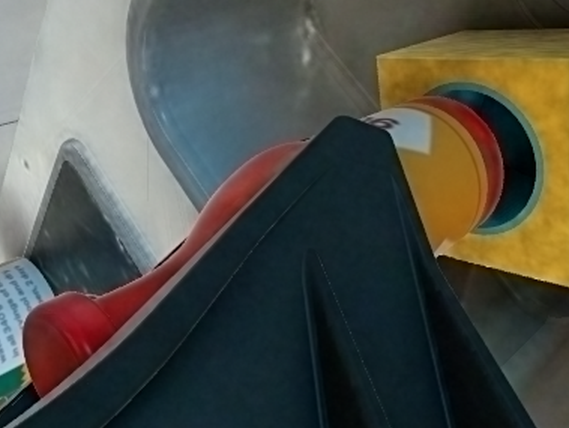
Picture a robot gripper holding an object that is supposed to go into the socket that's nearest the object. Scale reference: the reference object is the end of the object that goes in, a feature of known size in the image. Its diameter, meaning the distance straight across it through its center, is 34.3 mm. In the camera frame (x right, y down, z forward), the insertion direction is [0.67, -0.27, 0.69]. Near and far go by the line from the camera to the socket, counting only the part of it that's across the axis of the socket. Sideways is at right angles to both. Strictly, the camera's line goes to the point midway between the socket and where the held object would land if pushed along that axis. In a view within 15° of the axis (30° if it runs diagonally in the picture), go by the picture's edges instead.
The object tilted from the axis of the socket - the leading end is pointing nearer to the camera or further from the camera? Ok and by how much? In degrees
Further, 5 degrees
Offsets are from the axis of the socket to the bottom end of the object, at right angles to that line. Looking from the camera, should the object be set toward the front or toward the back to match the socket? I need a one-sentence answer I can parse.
It should be set toward the front.
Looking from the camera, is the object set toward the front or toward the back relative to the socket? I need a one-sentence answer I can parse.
It is set toward the back.
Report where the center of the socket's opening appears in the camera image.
[467, 160]
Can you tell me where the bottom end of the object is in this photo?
[440, 163]
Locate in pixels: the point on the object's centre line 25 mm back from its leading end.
[383, 194]
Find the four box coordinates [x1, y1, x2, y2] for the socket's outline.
[407, 89, 536, 227]
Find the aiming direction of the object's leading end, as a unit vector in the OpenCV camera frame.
[0.62, -0.23, 0.75]
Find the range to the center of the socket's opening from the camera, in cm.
16.3 cm
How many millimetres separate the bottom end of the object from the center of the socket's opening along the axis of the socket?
7.4 mm
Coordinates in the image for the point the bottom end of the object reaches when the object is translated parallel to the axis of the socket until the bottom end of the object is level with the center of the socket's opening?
[455, 155]
